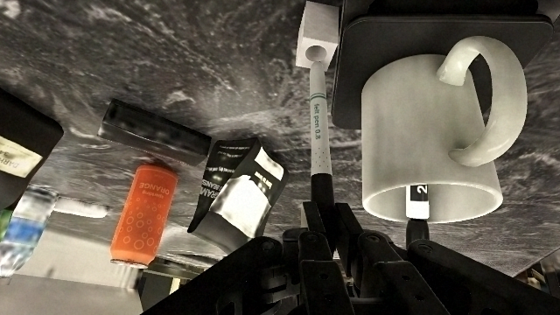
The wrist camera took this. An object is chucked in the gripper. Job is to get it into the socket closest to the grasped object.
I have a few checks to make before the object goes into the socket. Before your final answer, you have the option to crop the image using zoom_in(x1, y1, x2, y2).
zoom_in(270, 10, 370, 110)
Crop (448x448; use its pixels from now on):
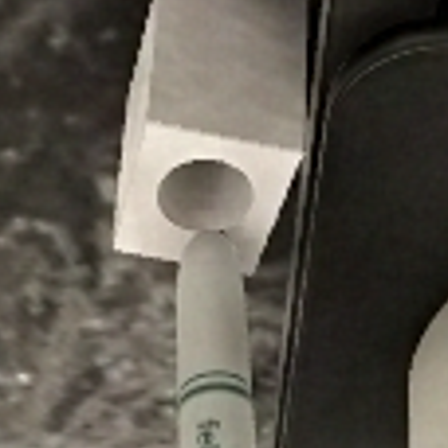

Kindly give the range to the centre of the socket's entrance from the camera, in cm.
22.1 cm

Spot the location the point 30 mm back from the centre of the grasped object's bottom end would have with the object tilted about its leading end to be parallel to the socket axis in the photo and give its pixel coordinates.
(197, 391)

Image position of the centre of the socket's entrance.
(205, 197)

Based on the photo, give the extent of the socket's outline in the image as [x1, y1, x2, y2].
[156, 159, 254, 232]

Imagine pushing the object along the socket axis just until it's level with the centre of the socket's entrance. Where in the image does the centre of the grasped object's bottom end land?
(208, 237)

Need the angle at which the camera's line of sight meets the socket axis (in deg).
43.8°

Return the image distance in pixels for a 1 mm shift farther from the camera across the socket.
4.9

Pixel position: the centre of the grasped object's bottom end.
(207, 241)

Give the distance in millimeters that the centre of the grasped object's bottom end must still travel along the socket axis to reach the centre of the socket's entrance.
1.0 mm

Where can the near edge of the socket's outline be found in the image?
(207, 159)

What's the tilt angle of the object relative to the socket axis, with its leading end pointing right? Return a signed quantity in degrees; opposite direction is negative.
-5.0

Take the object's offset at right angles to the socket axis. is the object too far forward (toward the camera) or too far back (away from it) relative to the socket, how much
too far back, 8.3 mm

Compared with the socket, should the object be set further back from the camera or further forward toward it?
Further forward
